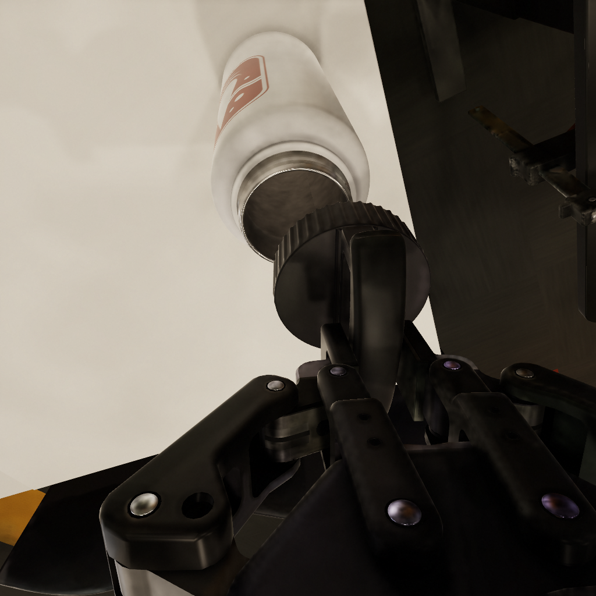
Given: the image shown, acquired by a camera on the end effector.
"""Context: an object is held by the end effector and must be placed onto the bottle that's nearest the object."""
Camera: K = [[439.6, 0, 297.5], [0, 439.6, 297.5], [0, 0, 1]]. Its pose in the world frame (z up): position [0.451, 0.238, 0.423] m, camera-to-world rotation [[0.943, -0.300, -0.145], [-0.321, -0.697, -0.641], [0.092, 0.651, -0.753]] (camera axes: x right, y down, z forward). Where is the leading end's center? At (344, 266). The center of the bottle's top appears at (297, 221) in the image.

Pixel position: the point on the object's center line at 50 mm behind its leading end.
(365, 338)
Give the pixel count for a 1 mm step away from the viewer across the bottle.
1.7
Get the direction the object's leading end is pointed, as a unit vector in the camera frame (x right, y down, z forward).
[-0.07, -0.60, 0.79]
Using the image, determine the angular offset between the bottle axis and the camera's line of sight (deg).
31°
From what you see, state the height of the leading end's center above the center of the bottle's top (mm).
27.6 mm
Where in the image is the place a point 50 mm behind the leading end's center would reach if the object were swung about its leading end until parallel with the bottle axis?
(366, 343)
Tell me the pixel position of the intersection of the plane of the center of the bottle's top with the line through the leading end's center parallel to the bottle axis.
(335, 235)
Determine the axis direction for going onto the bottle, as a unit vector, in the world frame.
[0.00, 0.00, -1.00]
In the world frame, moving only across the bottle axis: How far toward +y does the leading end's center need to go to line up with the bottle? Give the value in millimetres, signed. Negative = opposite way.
15.5
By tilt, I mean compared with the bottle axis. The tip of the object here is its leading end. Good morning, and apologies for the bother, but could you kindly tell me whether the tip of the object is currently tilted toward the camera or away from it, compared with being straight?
Away
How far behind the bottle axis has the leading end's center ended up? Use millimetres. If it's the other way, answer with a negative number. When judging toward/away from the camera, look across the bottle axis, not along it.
13.7
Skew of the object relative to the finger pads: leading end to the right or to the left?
Left
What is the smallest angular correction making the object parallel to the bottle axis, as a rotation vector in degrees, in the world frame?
[4, 0, 0]
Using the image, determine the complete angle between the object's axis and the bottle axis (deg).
4°
